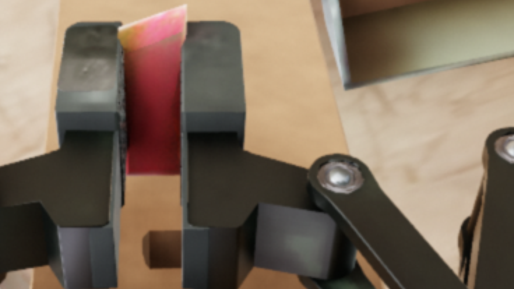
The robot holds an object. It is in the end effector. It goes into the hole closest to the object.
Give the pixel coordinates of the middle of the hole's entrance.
(182, 248)
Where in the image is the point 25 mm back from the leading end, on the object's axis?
(151, 25)
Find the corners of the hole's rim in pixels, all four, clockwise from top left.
(141, 230), (220, 229), (224, 267), (142, 269)
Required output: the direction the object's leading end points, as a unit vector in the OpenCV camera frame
[0.03, 0.81, 0.59]
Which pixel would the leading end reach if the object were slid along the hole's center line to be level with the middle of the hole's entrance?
(155, 228)
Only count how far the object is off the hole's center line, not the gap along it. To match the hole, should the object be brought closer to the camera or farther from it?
Closer
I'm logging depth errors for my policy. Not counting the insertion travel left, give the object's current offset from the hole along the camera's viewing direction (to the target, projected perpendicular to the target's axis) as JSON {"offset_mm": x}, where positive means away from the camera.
{"offset_mm": 4.4}
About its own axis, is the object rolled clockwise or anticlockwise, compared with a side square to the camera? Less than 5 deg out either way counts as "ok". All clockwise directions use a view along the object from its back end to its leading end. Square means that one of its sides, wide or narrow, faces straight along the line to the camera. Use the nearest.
ok
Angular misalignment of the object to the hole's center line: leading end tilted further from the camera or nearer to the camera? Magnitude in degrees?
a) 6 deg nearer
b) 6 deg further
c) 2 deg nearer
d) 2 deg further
c
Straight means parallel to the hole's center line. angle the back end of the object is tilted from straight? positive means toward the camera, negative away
-2°
